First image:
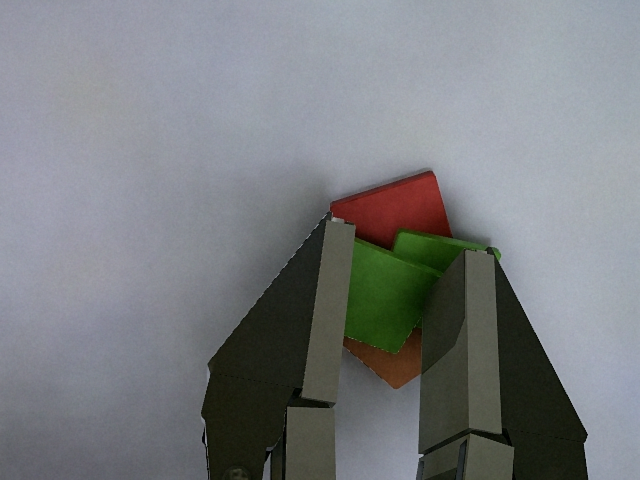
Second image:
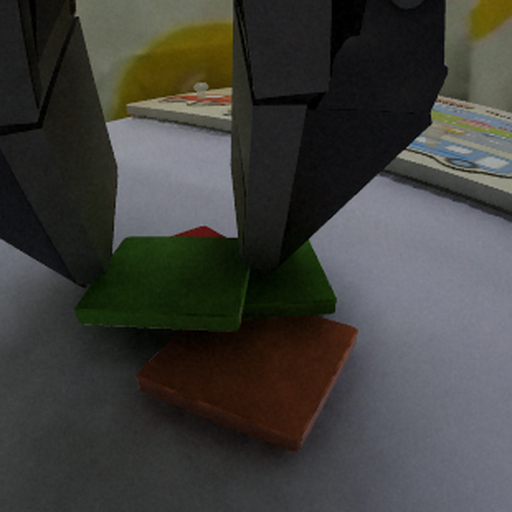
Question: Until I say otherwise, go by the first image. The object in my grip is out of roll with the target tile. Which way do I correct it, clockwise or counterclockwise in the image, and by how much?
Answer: Counterclockwise, by 11°.
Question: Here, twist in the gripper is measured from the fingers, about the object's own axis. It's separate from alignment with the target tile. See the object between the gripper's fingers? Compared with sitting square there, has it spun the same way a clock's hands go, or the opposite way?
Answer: It has spun the same way as a clock's hands, by 11°.
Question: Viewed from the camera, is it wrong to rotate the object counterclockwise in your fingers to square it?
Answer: No
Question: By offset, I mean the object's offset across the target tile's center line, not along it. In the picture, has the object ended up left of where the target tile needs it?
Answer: Yes
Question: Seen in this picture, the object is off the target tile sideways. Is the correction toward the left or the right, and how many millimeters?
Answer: Toward the right, 15.0 mm
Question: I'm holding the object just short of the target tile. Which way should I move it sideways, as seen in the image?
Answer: Right.
